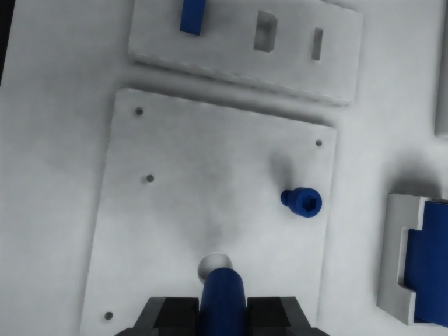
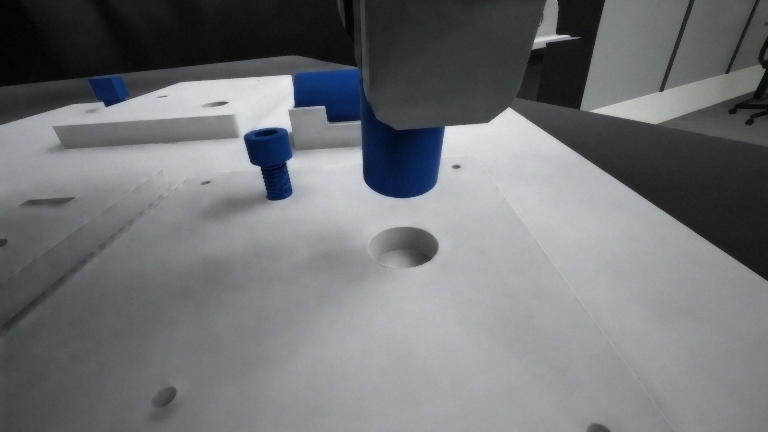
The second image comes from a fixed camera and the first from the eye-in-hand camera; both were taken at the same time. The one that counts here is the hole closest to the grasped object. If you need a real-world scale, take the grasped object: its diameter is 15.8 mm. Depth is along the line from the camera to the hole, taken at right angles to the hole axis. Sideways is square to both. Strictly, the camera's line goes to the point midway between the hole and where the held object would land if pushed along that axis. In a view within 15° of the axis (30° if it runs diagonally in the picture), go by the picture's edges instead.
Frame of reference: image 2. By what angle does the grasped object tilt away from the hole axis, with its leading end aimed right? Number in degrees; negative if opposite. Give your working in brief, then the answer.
Leading end at (400, 176)
10 mm back along its center line: (402, 134)
If it were straight, that would be at (398, 129)
The difference has a component of 3.7 px right
At about 5.11 px/mm, that's 3.7 / 5.11 = 0.7 mm
Its tail end leans asin(0.7 / 10) = 4° that way, so its leading end points left
Answer: -4
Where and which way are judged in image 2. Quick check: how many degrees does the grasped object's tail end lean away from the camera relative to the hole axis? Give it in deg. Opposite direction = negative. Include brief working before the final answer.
If it were straight, the grasped object would be seen about 66° from end-on
It's seen about 54° from end-on
Its tail end leans 66 - 54 = 12° closer to the camera, so its leading end points farther from the camera
Answer: -12
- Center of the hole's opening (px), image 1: (215, 270)
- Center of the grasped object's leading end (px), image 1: (223, 286)
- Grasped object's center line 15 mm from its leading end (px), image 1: (223, 306)
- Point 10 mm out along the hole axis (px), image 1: (219, 278)
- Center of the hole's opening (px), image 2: (402, 245)
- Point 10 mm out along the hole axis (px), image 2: (401, 209)
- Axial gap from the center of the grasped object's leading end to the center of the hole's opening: 18.0 mm
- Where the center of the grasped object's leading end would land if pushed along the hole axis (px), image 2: (402, 245)
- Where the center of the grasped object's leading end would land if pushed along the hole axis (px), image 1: (215, 270)
